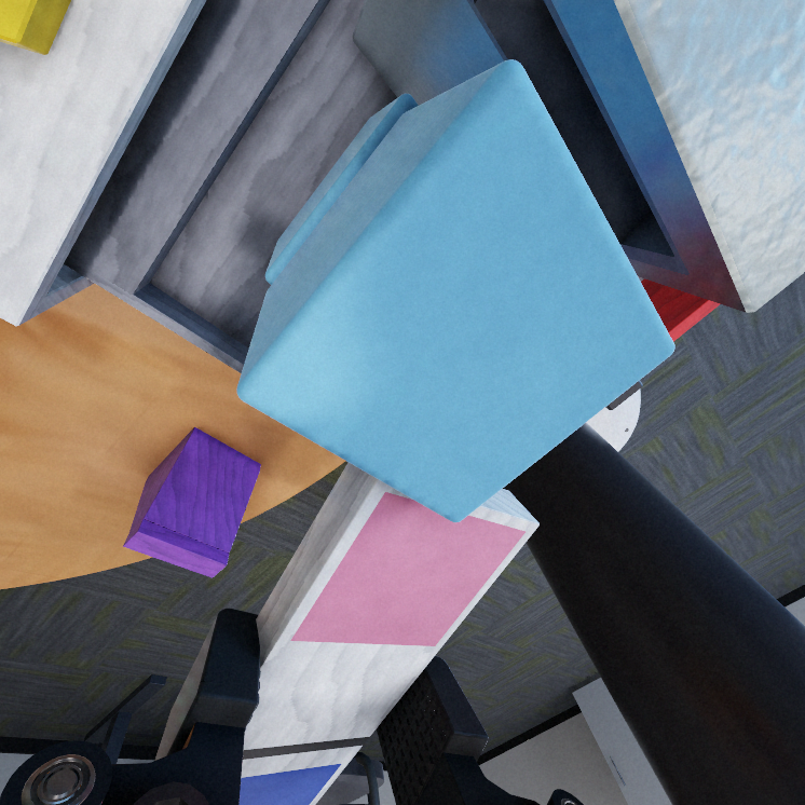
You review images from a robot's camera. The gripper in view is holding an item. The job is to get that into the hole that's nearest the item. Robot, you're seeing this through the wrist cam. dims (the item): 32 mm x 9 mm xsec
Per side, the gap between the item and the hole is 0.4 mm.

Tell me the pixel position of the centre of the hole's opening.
(584, 142)
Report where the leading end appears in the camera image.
(457, 484)
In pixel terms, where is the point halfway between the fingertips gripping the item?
(325, 692)
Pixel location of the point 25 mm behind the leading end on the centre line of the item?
(377, 598)
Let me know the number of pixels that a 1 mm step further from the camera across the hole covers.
5.4
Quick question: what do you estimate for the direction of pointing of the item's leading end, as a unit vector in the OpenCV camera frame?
[0.50, -0.83, -0.26]
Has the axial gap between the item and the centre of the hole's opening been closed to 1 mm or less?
No
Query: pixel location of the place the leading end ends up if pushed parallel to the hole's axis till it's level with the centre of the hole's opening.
(692, 280)
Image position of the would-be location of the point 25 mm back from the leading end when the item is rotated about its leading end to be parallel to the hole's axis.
(353, 574)
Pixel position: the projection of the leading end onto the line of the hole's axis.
(351, 398)
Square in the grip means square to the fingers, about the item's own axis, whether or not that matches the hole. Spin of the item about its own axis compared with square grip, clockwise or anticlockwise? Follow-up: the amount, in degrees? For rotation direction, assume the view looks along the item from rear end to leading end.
10° clockwise
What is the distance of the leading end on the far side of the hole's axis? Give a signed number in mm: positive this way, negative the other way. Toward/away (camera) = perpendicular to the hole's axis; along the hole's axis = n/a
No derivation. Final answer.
7.2
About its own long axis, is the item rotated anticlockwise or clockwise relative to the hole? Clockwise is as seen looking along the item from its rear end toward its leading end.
Clockwise
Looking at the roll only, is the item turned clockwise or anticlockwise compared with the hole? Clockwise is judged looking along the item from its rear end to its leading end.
Clockwise
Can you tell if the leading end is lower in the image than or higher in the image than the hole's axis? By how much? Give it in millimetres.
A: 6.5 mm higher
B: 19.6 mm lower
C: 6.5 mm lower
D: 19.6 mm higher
B
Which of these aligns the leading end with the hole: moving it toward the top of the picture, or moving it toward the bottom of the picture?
Up
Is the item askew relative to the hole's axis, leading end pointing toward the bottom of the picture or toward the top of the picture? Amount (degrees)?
13° up
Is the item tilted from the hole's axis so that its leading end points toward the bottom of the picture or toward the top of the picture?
Up
